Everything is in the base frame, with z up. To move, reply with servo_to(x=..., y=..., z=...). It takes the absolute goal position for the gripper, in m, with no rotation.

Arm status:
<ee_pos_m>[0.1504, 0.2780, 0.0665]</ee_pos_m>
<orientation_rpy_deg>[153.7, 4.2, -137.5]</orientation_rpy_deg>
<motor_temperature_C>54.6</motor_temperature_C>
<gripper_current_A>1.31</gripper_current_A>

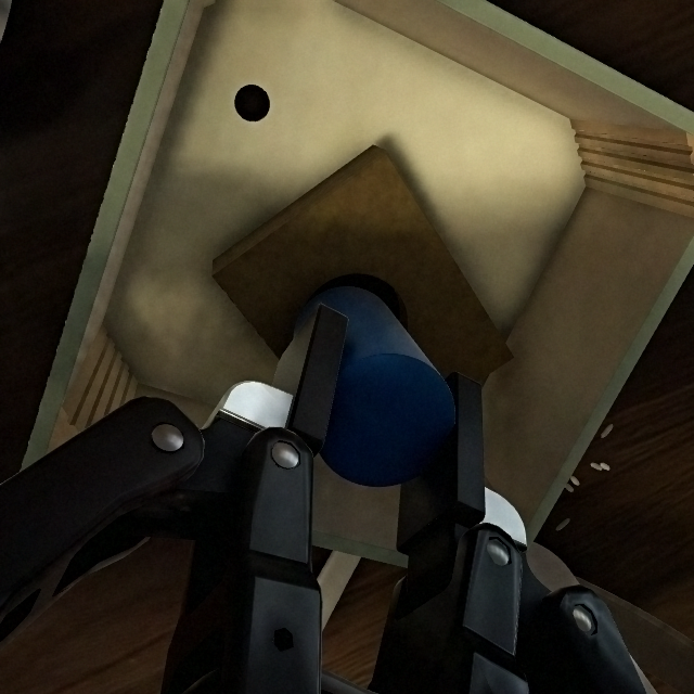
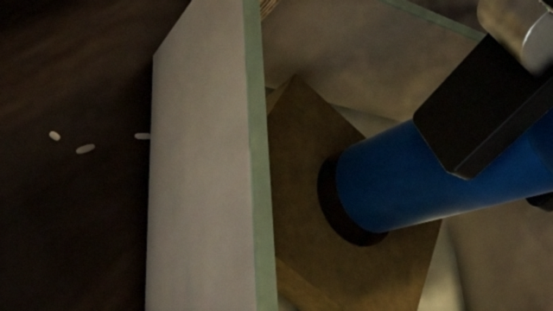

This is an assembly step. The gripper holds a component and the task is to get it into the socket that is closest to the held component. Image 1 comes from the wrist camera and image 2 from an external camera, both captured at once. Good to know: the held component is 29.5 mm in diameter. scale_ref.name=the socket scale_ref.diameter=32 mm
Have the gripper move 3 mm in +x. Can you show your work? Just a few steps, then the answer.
Now at [0.1504, 0.2780, 0.0665]
Move by [0.0030, 0.0000, 0.0000]
x: 0.1504 + 0.0030 = 0.1534
y: 0.2780 + 0.0000 = 0.2780
z: 0.0665 + 0.0000 = 0.0665
Answer: servo_to(x=0.1534, y=0.2780, z=0.0665)
